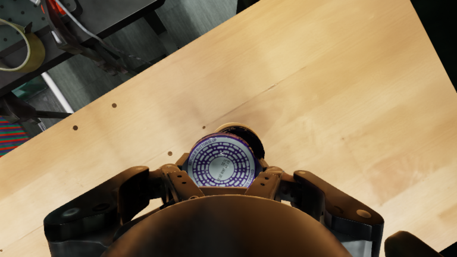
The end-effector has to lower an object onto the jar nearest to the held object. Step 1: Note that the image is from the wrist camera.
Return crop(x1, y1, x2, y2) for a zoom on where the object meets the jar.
crop(140, 90, 300, 250)
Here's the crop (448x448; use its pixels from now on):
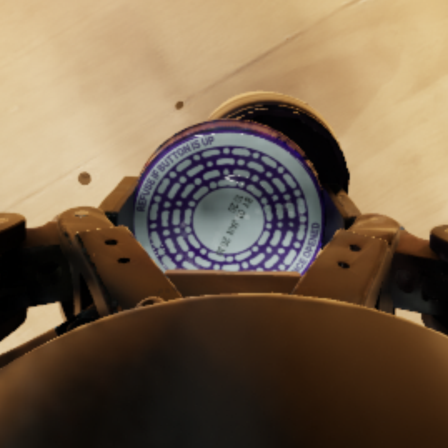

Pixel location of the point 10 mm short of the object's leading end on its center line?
[228, 223]

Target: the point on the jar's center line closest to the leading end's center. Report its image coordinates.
[274, 194]

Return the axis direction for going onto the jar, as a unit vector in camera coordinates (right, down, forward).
[-0.03, -0.04, 1.00]

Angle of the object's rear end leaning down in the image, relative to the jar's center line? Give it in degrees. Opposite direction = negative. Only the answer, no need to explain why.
10

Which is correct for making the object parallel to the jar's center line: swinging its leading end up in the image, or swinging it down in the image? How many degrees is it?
down, 10°

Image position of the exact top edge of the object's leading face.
[228, 118]

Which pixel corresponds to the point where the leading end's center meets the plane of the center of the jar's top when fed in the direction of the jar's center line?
[229, 202]

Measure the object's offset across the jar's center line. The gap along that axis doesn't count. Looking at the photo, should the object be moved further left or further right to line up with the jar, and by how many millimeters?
Further right, 16.2 mm

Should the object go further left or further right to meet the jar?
right

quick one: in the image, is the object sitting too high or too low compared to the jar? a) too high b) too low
b

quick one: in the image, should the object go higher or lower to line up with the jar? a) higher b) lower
a

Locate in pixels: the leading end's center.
[228, 210]

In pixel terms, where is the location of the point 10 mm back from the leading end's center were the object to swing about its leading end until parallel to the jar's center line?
[228, 218]

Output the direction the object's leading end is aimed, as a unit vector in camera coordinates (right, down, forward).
[-0.04, -0.21, 0.98]

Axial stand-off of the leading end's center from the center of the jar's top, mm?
Unclear from nearly end-on: roughly 0 to 18 mm. A look from the side would settle it.

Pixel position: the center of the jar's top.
[272, 187]

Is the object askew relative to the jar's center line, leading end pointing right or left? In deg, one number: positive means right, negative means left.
-1
